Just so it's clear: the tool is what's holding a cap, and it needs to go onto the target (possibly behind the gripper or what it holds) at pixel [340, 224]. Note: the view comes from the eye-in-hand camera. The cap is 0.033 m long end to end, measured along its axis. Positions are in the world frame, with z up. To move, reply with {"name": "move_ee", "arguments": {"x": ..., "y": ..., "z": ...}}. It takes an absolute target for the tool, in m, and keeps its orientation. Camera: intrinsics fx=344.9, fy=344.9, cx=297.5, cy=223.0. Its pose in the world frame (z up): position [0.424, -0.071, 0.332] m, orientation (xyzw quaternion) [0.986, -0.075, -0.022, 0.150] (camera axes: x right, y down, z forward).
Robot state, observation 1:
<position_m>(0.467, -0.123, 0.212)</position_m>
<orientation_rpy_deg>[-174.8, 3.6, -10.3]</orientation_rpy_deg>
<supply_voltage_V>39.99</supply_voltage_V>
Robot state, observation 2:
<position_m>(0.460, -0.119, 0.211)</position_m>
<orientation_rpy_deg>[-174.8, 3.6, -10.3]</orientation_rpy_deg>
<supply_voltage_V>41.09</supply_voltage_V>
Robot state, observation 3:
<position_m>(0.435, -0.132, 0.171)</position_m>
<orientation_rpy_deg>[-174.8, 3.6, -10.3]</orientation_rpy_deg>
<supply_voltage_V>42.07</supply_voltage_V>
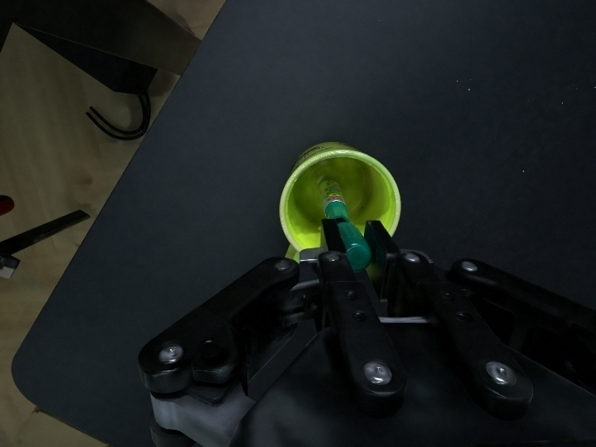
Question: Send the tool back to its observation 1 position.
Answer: {"name": "move_ee", "arguments": {"x": 0.467, "y": -0.123, "z": 0.212}}
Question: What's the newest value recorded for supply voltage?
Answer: 42.07 V
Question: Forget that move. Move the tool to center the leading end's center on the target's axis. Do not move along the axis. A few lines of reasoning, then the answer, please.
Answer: Now at (0.435, -0.132, 0.171)
Move by (0.001, -0.004, 0.000)
x: 0.435 + 0.001 = 0.436
y: -0.132 - 0.004 = -0.136
z: 0.171 + 0.000 = 0.171
=> {"name": "move_ee", "arguments": {"x": 0.436, "y": -0.136, "z": 0.171}}
